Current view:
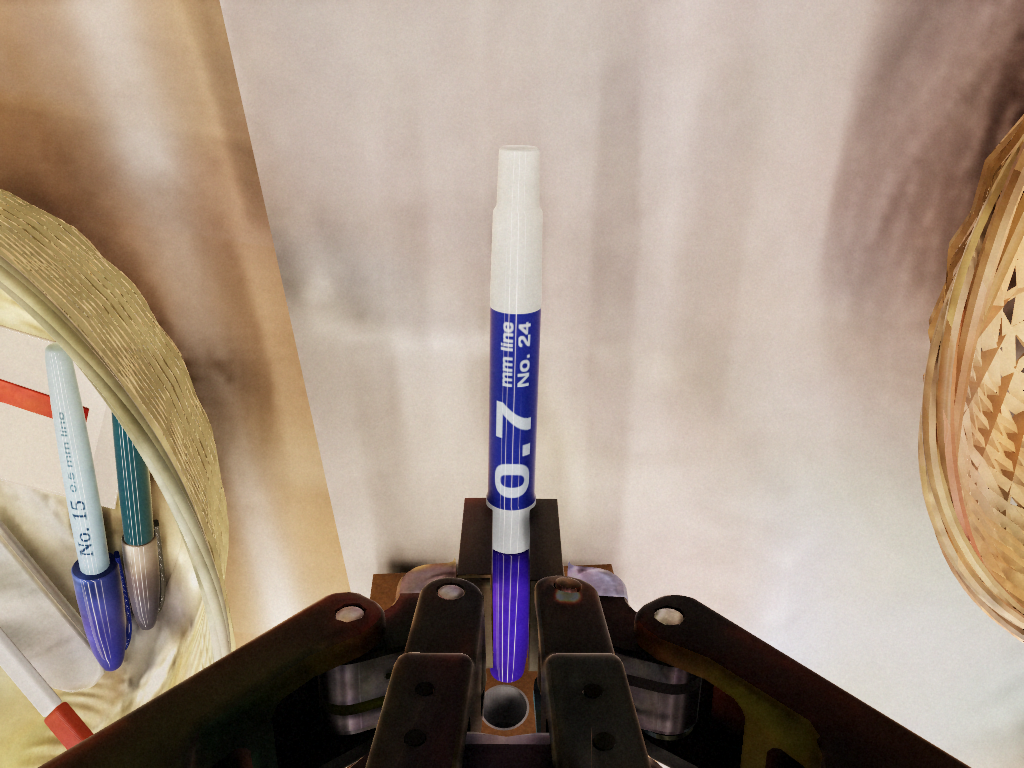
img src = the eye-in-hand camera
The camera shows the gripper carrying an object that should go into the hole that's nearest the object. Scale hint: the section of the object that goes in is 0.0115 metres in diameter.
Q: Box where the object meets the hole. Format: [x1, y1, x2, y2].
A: [380, 510, 630, 760]
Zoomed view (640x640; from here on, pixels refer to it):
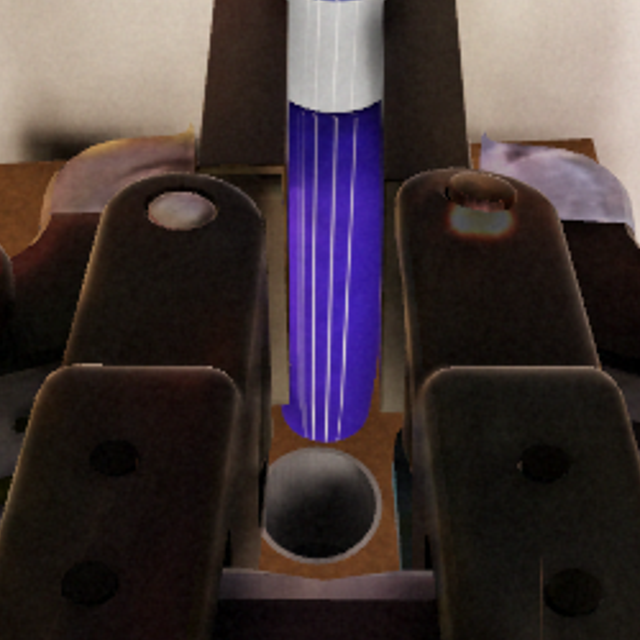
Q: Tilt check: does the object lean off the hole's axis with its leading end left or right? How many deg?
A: Left, 1°
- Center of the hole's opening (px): x=317, y=503
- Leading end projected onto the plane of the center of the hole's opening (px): x=324, y=497
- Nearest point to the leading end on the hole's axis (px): x=318, y=412
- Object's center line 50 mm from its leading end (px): x=334, y=20
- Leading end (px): x=325, y=406
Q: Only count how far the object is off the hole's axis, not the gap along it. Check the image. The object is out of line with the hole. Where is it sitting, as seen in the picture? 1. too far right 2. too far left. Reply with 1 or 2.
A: 1
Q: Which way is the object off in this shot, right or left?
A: It's off to the right.
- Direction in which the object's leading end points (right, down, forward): [-0.02, 0.91, 0.42]
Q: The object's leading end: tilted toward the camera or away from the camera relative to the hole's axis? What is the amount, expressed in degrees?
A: Toward, 6°
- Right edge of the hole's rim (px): x=376, y=504
